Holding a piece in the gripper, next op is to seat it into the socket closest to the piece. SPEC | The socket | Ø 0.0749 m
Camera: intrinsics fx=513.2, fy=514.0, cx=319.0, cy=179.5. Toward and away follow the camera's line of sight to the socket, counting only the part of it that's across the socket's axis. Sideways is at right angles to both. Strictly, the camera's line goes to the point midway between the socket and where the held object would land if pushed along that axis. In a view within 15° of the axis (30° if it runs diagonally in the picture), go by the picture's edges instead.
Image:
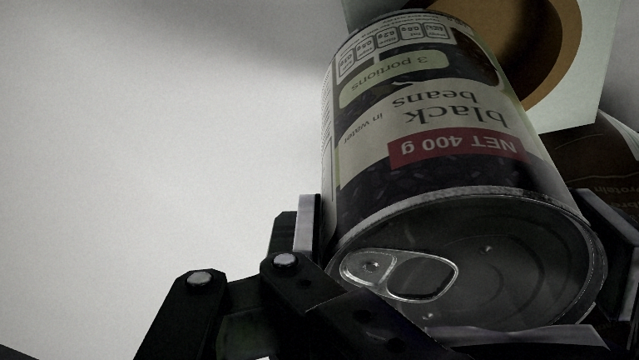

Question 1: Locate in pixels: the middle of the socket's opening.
(474, 61)
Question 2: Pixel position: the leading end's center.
(407, 90)
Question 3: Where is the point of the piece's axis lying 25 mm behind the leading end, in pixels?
(415, 124)
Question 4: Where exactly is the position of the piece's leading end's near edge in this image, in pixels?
(378, 15)
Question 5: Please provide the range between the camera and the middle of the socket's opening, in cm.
24.3 cm
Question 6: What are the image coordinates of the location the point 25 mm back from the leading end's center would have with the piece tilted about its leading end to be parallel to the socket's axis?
(417, 132)
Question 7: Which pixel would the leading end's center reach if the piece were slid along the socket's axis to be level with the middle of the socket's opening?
(401, 67)
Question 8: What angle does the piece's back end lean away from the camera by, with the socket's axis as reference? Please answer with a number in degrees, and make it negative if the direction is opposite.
-10
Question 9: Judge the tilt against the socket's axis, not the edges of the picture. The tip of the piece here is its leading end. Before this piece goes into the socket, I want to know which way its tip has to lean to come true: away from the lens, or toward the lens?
Toward the lens
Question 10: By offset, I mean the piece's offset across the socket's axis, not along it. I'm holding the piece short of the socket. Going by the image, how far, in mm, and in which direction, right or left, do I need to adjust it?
30.3 mm, right
